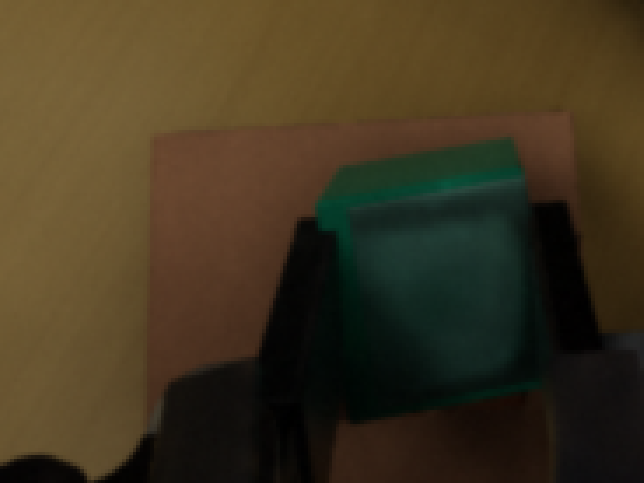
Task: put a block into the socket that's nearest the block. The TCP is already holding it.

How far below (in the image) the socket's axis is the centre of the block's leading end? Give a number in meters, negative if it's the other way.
-0.0135
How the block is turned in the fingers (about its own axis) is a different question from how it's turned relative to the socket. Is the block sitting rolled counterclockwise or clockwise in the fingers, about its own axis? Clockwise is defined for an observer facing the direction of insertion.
counterclockwise
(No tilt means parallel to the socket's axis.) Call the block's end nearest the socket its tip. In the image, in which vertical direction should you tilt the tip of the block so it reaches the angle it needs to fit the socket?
Down
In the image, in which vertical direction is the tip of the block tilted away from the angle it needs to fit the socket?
Up
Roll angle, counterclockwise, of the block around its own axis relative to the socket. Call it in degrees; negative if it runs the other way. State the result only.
7
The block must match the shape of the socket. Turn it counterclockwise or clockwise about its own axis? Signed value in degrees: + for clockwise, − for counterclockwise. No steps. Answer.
7
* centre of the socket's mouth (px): (428, 307)
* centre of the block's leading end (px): (441, 243)
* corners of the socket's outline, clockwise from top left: (330, 212), (516, 200), (528, 405), (333, 421)
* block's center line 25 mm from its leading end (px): (437, 295)
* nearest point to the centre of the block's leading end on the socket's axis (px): (426, 320)
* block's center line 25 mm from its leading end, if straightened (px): (440, 269)
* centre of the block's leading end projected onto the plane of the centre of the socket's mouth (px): (441, 234)
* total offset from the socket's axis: 0.0138 m
